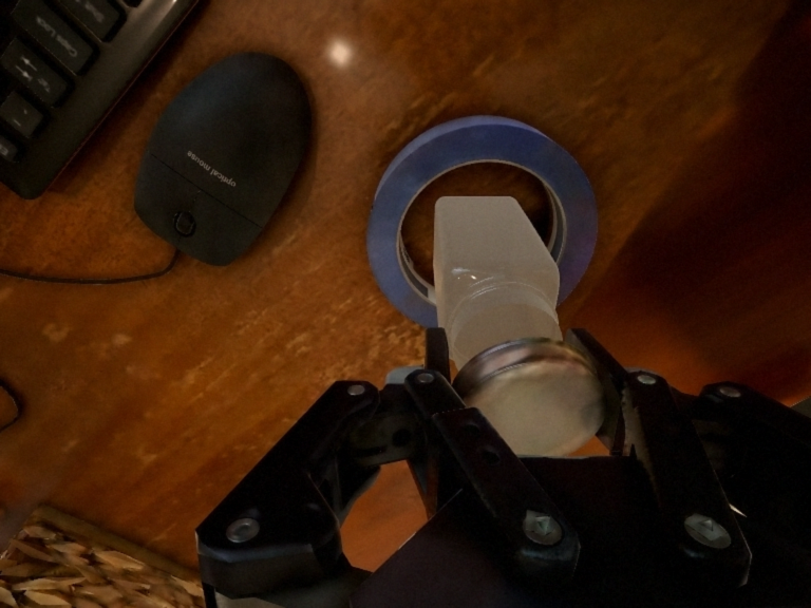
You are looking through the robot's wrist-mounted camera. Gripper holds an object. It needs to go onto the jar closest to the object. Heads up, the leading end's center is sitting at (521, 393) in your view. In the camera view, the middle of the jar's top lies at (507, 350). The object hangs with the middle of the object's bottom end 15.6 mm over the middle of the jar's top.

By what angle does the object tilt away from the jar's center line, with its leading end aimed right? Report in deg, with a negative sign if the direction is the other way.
-1
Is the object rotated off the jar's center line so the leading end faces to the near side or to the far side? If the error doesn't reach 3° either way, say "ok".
near side
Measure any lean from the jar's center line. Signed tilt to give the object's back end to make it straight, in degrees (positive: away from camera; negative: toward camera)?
-4°
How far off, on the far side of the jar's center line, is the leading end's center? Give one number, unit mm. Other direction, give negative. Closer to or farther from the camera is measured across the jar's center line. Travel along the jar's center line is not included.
5.4
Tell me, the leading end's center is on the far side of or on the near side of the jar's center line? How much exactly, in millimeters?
far side, 5.4 mm
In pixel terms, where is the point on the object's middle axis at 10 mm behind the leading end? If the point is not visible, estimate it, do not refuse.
(529, 418)
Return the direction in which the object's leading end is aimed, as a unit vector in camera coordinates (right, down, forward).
[-0.01, -0.56, 0.83]
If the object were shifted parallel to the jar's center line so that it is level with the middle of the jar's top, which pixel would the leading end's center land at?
(512, 362)
